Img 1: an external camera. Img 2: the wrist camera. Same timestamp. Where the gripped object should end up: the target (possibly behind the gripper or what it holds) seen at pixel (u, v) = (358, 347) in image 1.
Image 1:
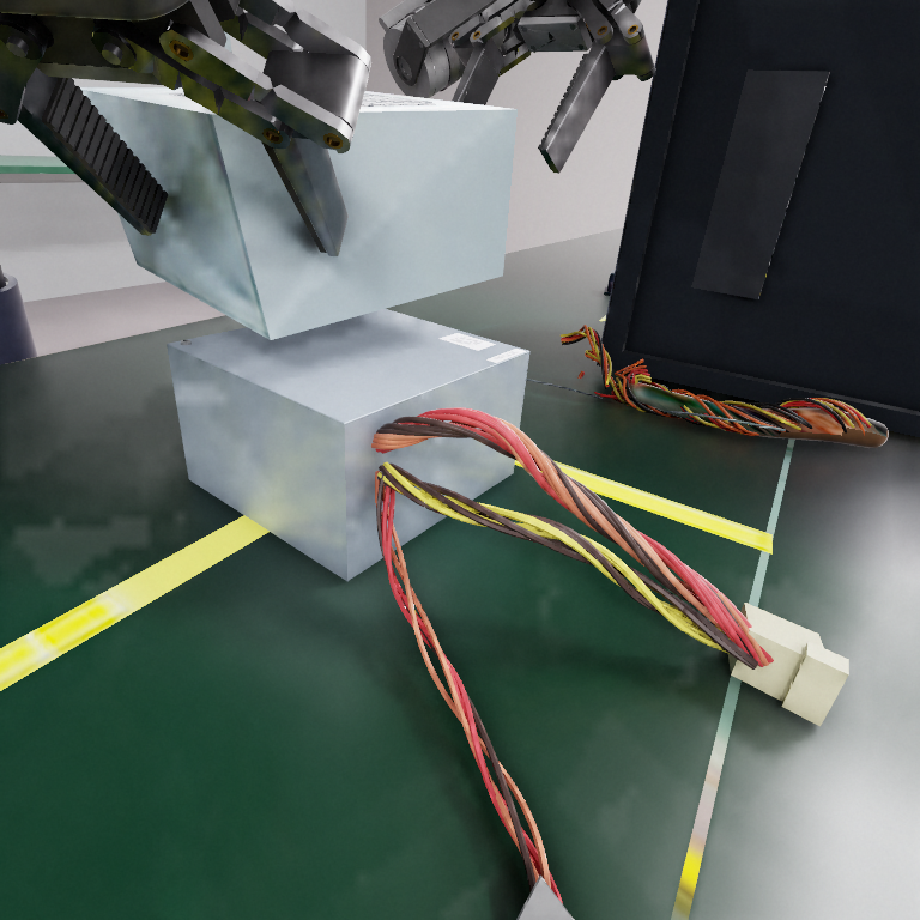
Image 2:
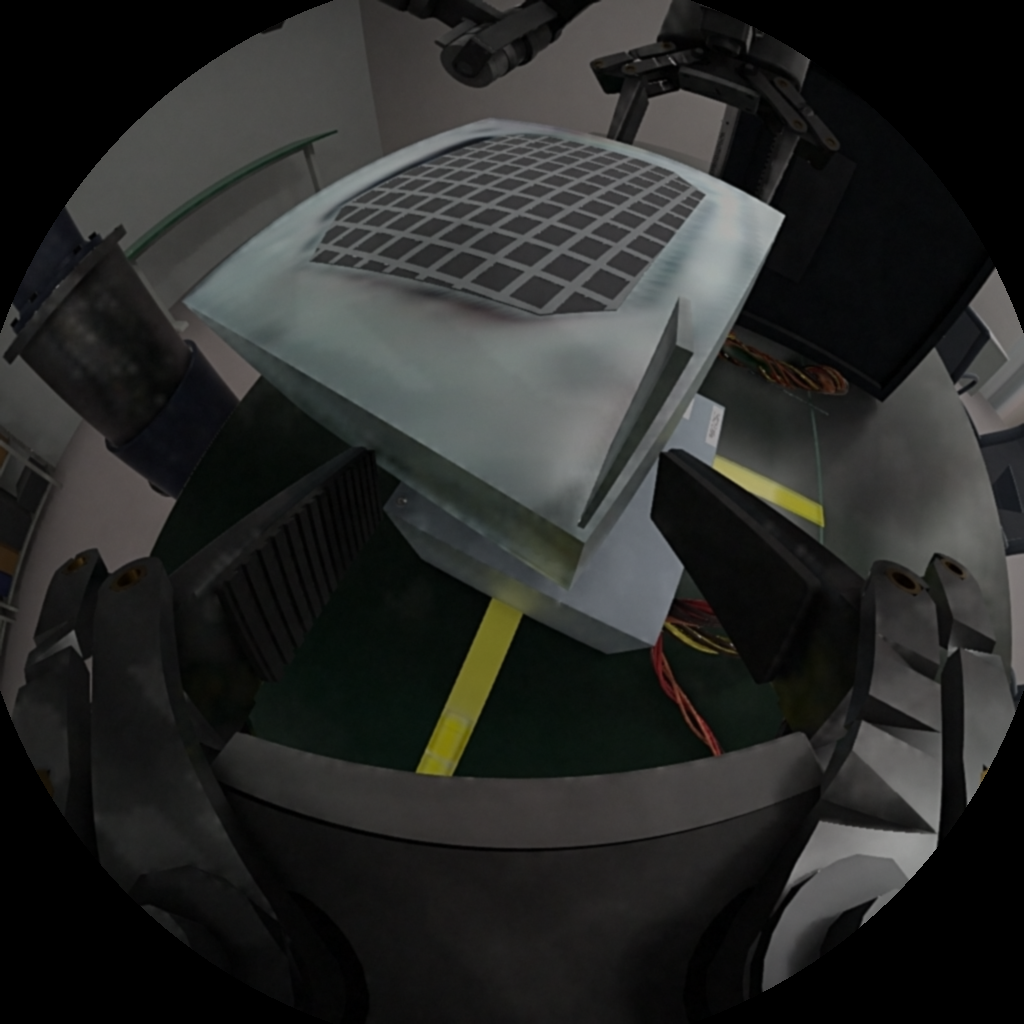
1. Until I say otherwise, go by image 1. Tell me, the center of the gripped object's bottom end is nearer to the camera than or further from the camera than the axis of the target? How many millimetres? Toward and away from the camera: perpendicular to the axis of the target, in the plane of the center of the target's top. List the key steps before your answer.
Image 1: leading end at (322, 269), target at (358, 347)
Image 2: leading end at (522, 360), target at (580, 446)
Let g be the gap along the axis, d the offset away from image 1's camera, and s the offset to the right in image 1
s ≈ -19.6 mm
In image 1 it looks 44.1 mm out along the axis: 0.95 g + 0.31 d + 0.01 s = 44.1
In image 2 it looks -36.1 mm across the axis (right is positive): -0.62 d + 0.78 s = -36.1
Solving: g = 35.7 mm, d = 33.6 mm
So: further, 33.6 mm

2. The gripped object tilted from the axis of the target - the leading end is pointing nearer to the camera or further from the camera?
further

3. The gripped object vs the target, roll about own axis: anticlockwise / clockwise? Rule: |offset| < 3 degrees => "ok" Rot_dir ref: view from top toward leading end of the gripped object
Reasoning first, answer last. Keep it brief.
Across its leading end, its midline runs from (193, 297) to (419, 248)
Matched to the target, that would run from (202, 302) to (410, 245)
So it's rolled about 6° clockwise
So: clockwise

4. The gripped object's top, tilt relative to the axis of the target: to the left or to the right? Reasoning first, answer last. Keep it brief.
Leading end at (322, 269)
10 mm back along its center line: (320, 252)
If it were straight, that would be at (321, 252)
The difference has a component of 0.9 px to the left
At about 1.77 px/mm, that's 0.9 / 1.77 = 0.5 mm
Its top leans asin(0.5 / 10) = 3° that way, so its leading end points to the right
So: left
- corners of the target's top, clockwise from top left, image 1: (164, 343), (366, 302), (531, 350), (344, 423)
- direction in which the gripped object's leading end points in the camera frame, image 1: [-0.05, 0.82, 0.57]
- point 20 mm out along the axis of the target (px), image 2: (587, 422)
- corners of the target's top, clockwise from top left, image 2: (523, 322), (726, 407), (655, 647), (381, 508)
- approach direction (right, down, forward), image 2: [0.00, 0.40, 0.92]
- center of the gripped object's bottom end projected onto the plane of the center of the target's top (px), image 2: (521, 408)
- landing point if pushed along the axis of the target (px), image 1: (324, 329)
